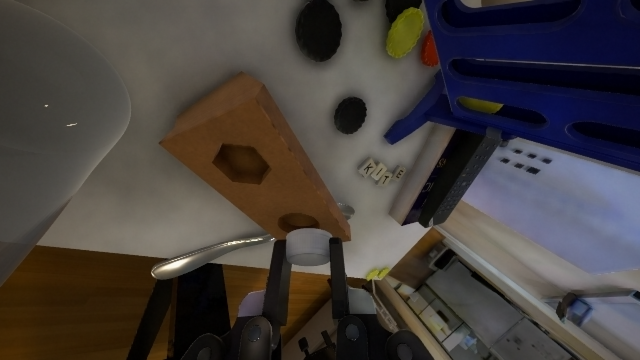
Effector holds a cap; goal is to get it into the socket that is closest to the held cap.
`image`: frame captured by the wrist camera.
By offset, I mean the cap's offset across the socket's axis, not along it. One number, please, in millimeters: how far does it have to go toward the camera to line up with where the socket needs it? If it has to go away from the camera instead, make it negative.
-12.9 mm
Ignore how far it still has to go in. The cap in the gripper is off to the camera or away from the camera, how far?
To the camera, 12.9 mm.
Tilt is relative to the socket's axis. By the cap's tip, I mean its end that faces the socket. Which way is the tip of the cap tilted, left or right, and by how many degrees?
Left, 4 degrees
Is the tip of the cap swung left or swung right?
It's swung left.
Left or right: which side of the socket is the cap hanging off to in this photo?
right
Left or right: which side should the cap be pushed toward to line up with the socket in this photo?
left
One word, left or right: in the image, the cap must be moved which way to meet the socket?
left
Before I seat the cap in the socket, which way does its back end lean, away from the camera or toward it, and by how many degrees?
Away from the camera, by 4 degrees.
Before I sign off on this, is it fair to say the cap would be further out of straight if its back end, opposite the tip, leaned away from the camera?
Yes
